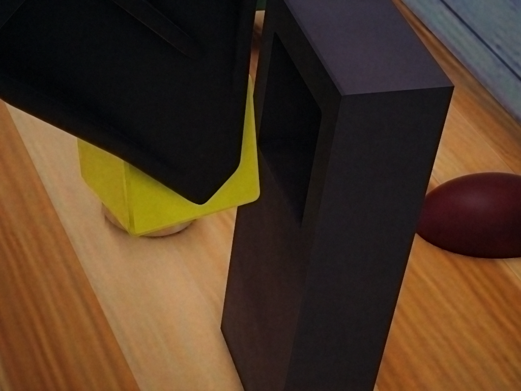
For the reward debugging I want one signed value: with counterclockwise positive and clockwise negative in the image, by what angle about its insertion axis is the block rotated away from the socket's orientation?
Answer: 13°

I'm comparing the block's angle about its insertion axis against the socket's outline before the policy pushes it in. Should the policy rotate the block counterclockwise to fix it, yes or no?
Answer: No.

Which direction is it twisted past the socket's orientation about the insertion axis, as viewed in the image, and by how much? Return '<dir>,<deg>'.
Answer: counterclockwise,13

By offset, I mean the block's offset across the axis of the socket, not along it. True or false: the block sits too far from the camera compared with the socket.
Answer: True

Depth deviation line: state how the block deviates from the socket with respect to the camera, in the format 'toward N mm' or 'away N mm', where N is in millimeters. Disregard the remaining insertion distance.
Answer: away 1.8 mm

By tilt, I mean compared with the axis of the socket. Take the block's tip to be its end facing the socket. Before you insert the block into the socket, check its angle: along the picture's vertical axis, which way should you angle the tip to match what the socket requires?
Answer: Down

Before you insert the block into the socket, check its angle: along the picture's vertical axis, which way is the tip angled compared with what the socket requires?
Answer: Up

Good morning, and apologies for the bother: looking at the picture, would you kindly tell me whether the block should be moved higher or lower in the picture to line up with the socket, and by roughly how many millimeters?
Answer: Lower, by 4.5 mm

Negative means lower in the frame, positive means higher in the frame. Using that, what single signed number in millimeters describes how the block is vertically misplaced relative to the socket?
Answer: +4.5 mm

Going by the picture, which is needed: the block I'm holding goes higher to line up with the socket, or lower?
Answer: lower

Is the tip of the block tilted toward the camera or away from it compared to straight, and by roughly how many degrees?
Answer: Away from the camera, 6°

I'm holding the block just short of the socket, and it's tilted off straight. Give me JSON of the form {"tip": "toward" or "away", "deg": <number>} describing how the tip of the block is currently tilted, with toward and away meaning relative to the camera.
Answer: {"tip": "away", "deg": 6}

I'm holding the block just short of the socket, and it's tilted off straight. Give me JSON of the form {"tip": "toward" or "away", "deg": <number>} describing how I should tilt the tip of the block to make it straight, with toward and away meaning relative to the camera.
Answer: {"tip": "toward", "deg": 6}
